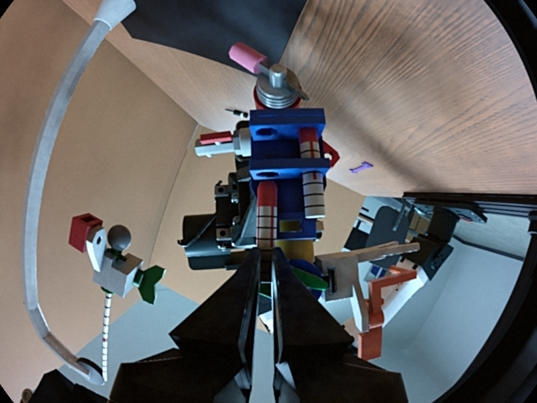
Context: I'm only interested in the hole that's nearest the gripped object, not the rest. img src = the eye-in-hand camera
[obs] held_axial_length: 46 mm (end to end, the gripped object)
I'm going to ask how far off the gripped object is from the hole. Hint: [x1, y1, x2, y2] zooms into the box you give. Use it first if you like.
[200, 160, 330, 290]
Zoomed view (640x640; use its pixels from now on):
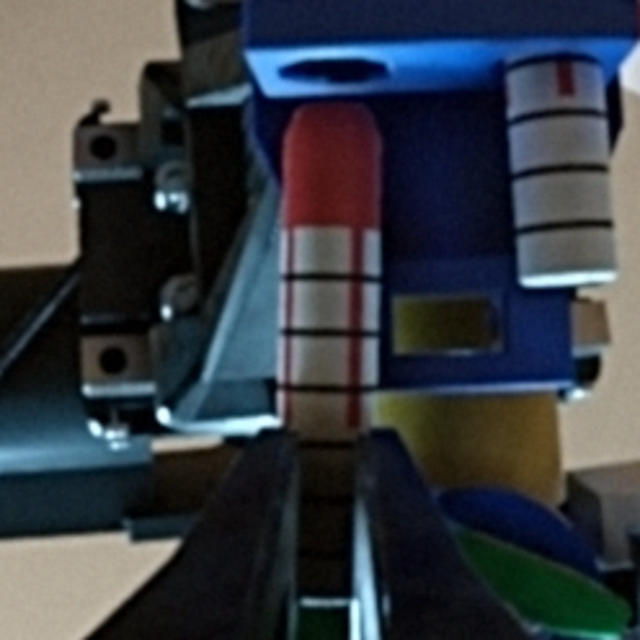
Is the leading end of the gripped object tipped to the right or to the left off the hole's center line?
Right
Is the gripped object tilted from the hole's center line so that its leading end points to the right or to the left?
Right
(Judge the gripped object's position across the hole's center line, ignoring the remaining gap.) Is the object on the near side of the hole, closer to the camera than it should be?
No
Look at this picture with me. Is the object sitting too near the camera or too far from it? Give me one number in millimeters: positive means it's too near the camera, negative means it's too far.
-3 mm
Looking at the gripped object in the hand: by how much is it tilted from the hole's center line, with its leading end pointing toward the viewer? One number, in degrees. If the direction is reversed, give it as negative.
-1
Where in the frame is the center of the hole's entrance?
(335, 70)
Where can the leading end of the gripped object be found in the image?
(333, 107)
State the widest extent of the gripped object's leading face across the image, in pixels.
82 px
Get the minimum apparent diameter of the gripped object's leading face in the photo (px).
18 px
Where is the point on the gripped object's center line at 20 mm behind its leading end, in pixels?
(329, 318)
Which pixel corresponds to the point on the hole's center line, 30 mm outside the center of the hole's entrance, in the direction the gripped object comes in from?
(348, 396)
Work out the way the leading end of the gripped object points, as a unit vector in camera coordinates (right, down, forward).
[0.02, -0.99, 0.13]
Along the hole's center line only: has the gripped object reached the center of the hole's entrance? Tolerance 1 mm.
No
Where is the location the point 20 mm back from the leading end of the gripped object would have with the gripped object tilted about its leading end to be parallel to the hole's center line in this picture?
(342, 318)
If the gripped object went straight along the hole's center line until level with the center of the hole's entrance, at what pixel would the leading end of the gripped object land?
(332, 77)
